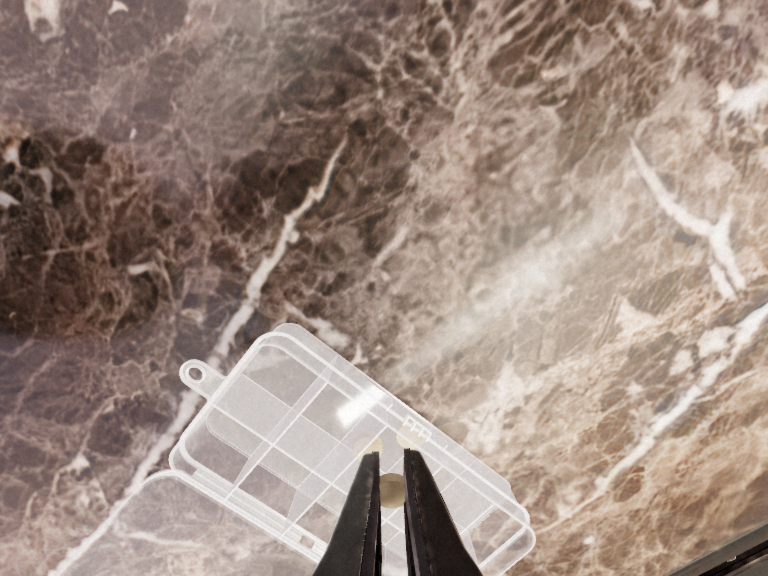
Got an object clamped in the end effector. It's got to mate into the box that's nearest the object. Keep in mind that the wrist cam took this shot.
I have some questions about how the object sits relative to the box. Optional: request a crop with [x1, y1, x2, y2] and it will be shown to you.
[280, 360, 490, 570]
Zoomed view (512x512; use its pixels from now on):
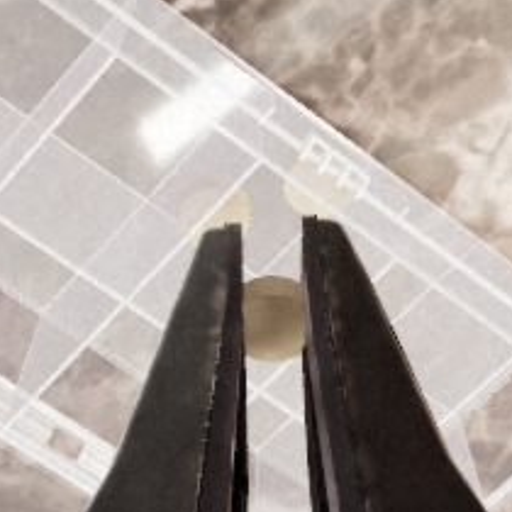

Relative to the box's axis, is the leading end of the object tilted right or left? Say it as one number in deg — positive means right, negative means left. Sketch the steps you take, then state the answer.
Leading end at (271, 298)
10 mm back along its center line: (273, 376)
If it were straight, that would be at (273, 371)
The difference has a component of 0.0 px right
At about 8.05 px/mm, that's 0.0 / 8.05 = 0.0 mm
Its back end leans asin(0.0 / 10) = 0° that way
=> 0

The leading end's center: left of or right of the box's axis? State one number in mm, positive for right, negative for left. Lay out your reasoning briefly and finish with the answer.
Leading end at (271, 298), box at (260, 280)
Gap along the axis ≈ 2.8 mm
Pushed straight in, it lands at (271, 280)
Its miss has a component of 10.7 px right
Scale that way ≈ 7.0 px/mm
Offset = 10.7 / 7.0 = 1.5 mm
=> +1.5
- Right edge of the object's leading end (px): (314, 297)
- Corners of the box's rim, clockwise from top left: (262, 162), (394, 257), (258, 388), (128, 302)
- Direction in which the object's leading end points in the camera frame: [0.00, -0.29, 0.96]
